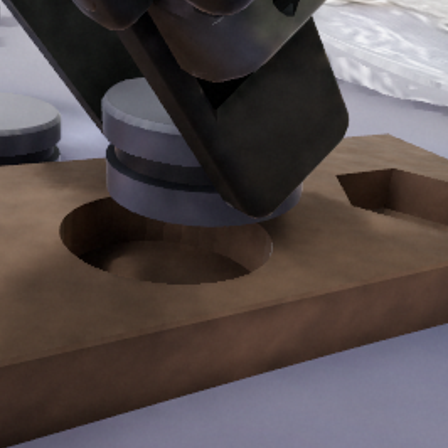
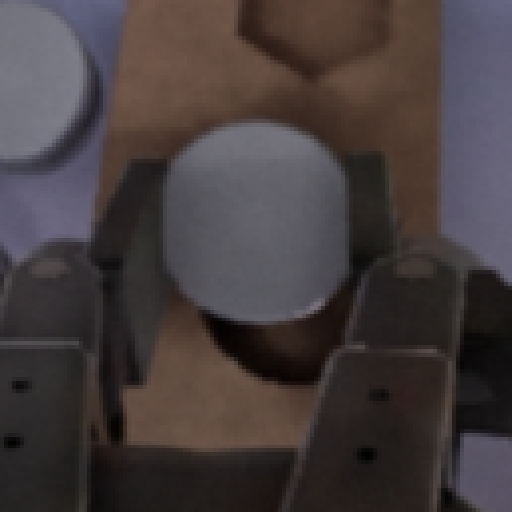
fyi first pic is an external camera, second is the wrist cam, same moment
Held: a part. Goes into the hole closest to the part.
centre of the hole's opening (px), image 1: (167, 233)
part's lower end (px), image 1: (204, 189)
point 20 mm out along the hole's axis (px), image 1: (177, 110)
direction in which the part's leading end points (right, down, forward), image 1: [-0.04, 0.84, 0.55]
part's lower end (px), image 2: (264, 230)
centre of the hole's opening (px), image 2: (295, 289)
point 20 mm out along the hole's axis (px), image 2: (287, 275)
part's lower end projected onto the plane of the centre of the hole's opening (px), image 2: (267, 234)
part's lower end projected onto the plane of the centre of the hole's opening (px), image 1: (201, 213)

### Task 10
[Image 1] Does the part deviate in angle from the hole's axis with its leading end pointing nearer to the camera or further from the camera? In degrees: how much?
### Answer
further, 2 deg

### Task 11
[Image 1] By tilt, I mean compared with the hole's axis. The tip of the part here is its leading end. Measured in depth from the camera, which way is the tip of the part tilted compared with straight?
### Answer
Away from the camera

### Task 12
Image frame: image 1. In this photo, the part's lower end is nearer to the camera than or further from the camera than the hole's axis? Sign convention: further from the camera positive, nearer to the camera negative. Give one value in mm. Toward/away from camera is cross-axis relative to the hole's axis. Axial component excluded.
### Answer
10.1

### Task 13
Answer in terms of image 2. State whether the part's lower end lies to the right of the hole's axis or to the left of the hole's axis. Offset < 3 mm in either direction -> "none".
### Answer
left
